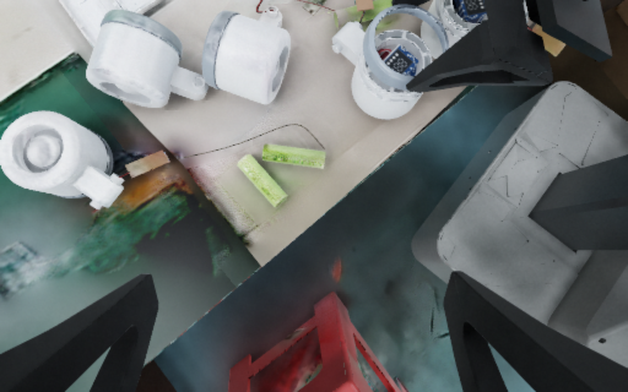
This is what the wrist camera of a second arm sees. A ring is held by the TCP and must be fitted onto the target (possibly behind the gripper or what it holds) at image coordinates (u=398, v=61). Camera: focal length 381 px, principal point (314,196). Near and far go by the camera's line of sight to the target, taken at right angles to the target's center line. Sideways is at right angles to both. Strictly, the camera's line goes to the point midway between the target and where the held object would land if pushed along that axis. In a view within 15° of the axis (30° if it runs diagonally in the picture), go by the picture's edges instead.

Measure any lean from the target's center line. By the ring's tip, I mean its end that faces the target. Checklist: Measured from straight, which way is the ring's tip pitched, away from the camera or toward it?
The tip is pitched 3.3° toward the camera.
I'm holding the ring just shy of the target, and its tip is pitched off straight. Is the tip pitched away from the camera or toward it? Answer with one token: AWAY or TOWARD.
TOWARD
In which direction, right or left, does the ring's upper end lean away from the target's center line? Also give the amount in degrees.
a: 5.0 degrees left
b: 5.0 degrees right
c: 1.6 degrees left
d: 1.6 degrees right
b
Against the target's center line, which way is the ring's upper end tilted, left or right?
right
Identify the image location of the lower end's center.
(404,50)
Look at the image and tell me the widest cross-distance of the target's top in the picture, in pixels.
69
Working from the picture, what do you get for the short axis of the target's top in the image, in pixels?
64
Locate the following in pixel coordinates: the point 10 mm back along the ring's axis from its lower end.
(409,42)
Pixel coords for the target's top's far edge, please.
(412,32)
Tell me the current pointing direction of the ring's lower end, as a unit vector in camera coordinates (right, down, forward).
[-0.13, 0.15, 0.98]
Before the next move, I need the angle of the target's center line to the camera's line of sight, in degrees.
30.5
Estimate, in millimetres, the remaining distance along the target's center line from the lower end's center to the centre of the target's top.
15.3 mm
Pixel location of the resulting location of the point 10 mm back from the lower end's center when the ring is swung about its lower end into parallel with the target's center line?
(408,42)
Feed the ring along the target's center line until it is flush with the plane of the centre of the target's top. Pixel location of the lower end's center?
(398,60)
